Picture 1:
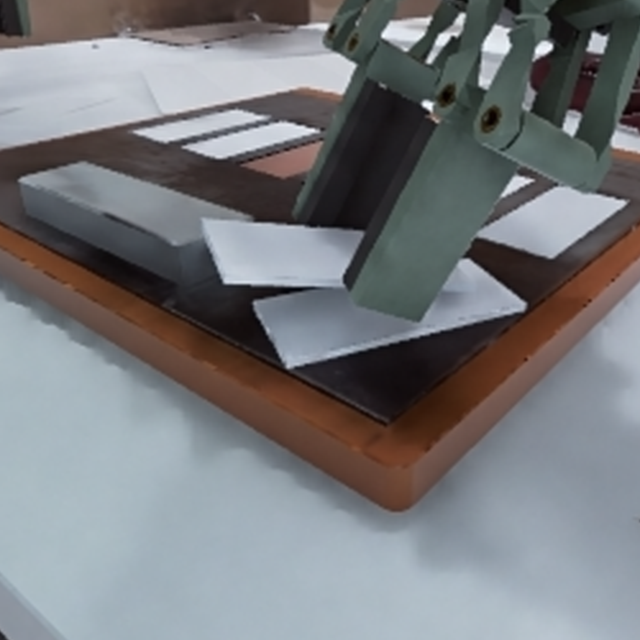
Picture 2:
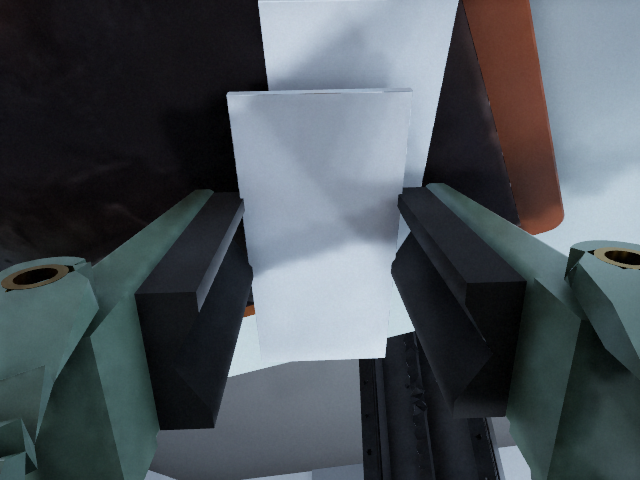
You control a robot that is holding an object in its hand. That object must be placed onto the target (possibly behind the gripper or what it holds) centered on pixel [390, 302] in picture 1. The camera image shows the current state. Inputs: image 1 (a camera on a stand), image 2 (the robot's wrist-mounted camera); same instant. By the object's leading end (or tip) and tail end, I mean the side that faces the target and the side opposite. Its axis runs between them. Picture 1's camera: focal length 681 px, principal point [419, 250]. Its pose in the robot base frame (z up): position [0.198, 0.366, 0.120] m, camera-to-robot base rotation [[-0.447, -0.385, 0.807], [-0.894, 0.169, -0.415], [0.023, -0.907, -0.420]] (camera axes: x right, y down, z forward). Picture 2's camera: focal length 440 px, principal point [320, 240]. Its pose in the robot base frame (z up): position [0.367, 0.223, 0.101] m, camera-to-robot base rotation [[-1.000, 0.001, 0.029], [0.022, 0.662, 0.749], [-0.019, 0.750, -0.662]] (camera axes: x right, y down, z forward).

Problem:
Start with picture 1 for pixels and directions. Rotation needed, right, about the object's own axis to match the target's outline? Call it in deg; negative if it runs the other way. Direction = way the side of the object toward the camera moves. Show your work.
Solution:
Across its leading end, its midline runs from [211, 252] to [447, 265]
Matched to the target, that would run from [211, 252] to [447, 264]
So it's rolled about 1° left
Answer: 1
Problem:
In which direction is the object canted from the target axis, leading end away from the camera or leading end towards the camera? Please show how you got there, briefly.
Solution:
If it were straight, the object would be seen about 64° from end-on
It's seen about 67° from end-on
Its tail end leans 67 - 64 = 3° away from the camera, so its leading end points towards the camera
Answer: towards
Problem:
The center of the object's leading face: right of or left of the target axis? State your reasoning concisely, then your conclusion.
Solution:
Leading end at [340, 259], target at [390, 302]
Gap along the axis ≈ 13.9 mm
Pushed straight on, it lands at [341, 300]
Its miss has a component of 48.7 px left
Scale that way ≈ 3.31 px/mm
Offset = 48.7 / 3.31 = 14.7 mm
Answer: left
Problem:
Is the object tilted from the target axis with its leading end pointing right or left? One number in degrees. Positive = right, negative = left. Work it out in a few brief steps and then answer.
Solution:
Leading end at [340, 259]
10 mm back along its center line: [348, 228]
If it were straight, that would be at [339, 227]
The difference has a component of 8.5 px right
At about 3.48 px/mm, that's 8.5 / 3.48 = 2.4 mm
Its tail end leans asin(2.4 / 10) = 14° that way, so its leading end points left
Answer: -14
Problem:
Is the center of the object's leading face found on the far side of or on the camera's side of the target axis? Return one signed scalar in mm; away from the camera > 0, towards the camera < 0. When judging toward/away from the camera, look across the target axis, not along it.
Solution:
1.5
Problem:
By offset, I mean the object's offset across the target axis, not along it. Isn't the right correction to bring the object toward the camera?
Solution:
Yes
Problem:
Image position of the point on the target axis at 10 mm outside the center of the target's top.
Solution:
[390, 272]
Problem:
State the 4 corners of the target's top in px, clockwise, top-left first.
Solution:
[251, 300], [468, 257], [527, 303], [285, 362]
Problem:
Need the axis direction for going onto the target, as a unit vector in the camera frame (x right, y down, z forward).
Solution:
[-0.02, 0.91, 0.42]
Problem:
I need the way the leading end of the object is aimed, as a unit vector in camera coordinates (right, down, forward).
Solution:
[-0.26, 0.90, 0.36]
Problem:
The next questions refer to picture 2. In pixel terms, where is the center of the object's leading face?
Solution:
[321, 248]
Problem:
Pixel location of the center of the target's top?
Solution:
[351, 168]
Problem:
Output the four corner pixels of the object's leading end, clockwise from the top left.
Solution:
[227, 91], [410, 87], [383, 351], [262, 356]
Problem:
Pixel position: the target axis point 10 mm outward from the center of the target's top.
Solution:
[352, 197]
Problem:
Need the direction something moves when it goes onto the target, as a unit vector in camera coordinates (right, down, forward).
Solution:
[0.02, -0.75, 0.66]
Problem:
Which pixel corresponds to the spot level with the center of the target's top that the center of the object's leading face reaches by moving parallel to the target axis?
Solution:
[322, 207]
